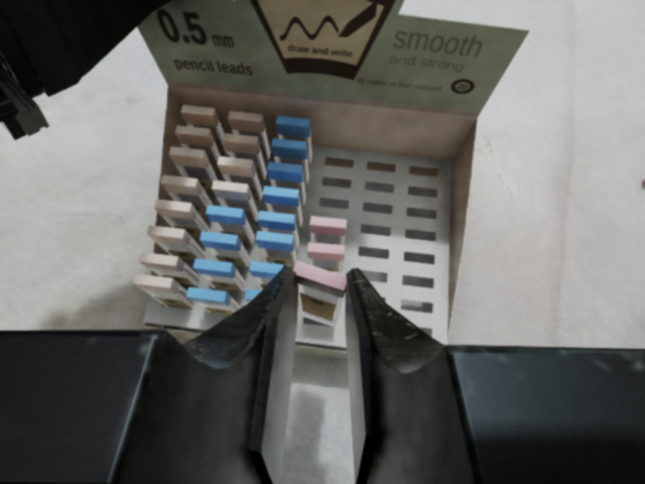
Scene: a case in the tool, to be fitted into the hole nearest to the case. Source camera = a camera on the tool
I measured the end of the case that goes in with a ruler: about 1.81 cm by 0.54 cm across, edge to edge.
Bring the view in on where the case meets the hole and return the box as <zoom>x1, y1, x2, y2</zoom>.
<zoom>290, 250, 400, 360</zoom>
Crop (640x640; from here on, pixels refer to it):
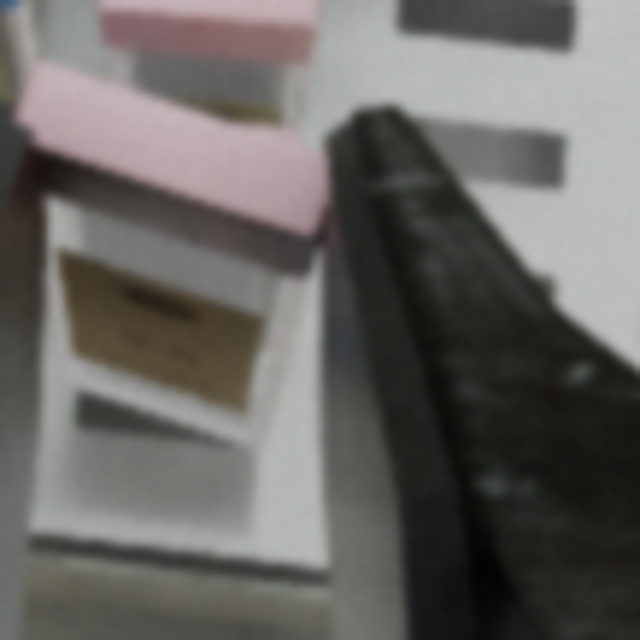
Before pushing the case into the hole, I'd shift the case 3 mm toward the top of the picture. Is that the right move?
No. Twist the case 12° anticlockwise, as seen from its top. Then make that move, and push it straight in.
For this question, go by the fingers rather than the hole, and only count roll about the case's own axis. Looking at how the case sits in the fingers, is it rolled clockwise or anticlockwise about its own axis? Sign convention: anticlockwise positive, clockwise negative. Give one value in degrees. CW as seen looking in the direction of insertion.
-18
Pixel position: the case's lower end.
[168, 388]
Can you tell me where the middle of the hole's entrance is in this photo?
[170, 408]
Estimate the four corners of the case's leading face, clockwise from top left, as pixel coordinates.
[76, 322], [282, 393], [262, 454], [54, 383]
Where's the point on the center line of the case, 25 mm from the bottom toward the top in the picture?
[170, 326]
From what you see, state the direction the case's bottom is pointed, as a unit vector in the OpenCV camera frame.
[-0.01, 0.34, 0.94]
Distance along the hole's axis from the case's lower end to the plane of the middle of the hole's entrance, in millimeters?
Hard to tell from nearly end-on: roughly 19 to 44 mm. A look from the side would help.
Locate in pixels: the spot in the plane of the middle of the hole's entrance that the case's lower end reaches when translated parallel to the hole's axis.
[171, 442]
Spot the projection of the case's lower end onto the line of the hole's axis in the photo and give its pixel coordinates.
[167, 349]
